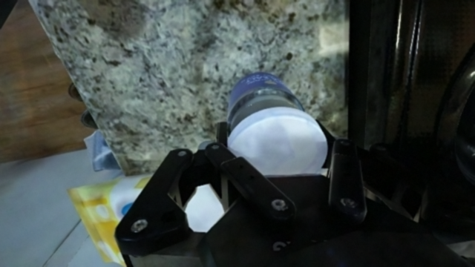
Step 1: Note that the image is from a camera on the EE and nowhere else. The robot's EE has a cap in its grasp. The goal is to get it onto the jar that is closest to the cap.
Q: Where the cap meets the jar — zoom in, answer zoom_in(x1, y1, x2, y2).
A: zoom_in(210, 70, 350, 210)
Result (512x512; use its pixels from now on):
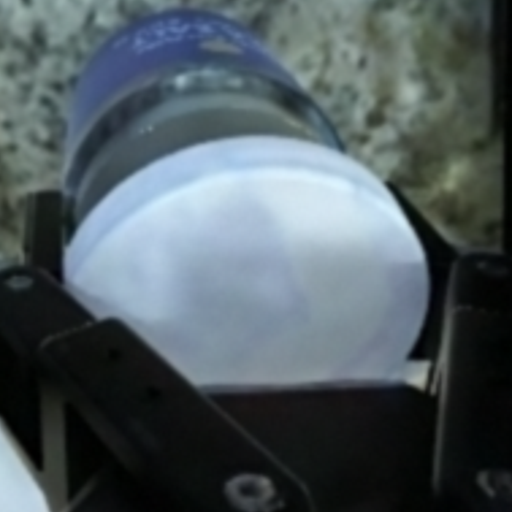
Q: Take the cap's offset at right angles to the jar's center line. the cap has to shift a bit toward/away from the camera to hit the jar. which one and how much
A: toward, 3 mm
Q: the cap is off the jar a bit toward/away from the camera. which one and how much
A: away, 3 mm
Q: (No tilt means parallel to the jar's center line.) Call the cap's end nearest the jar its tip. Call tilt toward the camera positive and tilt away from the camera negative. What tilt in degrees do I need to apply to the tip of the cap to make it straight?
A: -9.0°
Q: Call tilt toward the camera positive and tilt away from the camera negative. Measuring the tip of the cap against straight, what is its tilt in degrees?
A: +9.0°
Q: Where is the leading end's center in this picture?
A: (231, 292)
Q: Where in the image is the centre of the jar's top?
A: (215, 244)
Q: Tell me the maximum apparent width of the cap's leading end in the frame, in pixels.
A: 360
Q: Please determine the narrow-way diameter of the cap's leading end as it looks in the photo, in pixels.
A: 269
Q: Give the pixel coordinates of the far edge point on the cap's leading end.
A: (269, 406)
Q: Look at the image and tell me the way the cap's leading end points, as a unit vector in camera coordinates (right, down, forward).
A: [-0.05, -0.56, 0.82]
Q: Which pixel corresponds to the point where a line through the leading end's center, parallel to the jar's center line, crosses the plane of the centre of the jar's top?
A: (219, 256)
